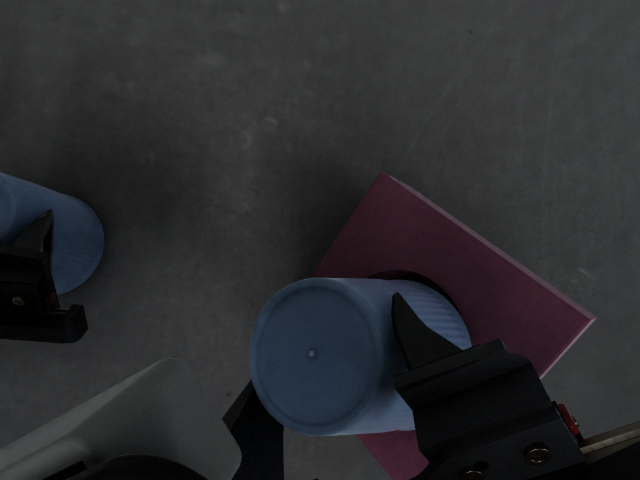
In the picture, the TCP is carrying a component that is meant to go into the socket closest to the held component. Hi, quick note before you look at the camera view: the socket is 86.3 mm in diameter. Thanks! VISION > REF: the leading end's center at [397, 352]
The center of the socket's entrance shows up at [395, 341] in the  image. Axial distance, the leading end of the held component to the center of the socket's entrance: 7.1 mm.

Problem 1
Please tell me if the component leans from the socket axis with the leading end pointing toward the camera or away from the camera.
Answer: away

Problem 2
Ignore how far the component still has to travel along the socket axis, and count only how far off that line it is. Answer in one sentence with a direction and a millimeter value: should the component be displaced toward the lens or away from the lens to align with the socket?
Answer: It should be displaced 2.8 mm away from the lens.

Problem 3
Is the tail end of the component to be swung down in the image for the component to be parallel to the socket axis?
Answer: yes

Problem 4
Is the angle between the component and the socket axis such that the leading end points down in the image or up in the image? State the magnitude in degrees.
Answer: 3° down

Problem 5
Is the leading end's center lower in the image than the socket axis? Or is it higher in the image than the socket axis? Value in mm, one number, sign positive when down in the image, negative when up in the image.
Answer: +6.0
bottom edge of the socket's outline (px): [412, 417]
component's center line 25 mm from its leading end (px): [383, 352]
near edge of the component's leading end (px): [470, 339]
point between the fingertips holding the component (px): [336, 336]
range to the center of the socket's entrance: 27.7 cm
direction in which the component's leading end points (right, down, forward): [0.45, 0.21, 0.87]
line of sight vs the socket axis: 26°
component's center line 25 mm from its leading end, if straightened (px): [377, 356]
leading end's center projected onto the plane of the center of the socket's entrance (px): [402, 350]
